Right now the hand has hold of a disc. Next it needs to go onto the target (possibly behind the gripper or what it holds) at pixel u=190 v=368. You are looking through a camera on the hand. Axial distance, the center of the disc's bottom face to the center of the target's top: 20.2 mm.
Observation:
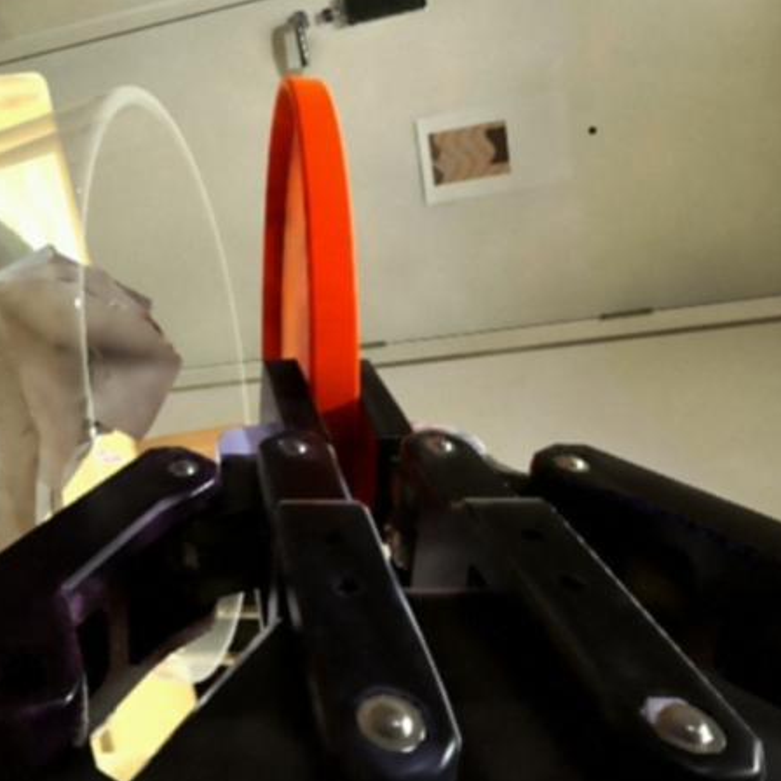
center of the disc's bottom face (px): (277, 361)
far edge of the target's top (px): (243, 363)
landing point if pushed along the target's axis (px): (209, 369)
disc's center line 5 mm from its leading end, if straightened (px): (294, 359)

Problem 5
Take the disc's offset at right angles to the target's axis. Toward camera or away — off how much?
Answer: 22.2 mm away from the camera.

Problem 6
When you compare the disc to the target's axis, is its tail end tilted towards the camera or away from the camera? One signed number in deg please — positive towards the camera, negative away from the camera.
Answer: -12.8

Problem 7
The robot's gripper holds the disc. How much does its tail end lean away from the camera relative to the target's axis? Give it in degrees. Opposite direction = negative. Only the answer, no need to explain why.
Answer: 12.8
